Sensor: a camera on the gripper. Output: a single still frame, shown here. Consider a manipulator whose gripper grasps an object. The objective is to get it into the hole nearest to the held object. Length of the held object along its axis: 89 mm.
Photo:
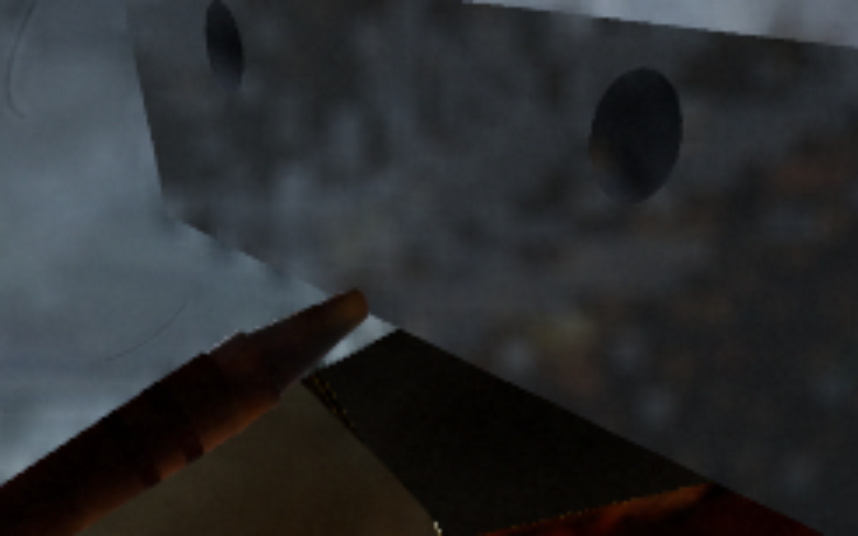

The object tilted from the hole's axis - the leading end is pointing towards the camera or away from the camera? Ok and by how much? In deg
towards, 11 degrees
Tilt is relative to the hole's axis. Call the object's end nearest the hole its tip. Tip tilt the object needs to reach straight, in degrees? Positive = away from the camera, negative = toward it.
+11°
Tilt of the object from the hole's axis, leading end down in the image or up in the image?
up
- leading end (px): (362, 301)
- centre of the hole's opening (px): (633, 139)
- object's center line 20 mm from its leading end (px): (176, 422)
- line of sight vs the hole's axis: 48 degrees
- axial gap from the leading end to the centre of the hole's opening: 28.6 mm
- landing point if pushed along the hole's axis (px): (635, 136)
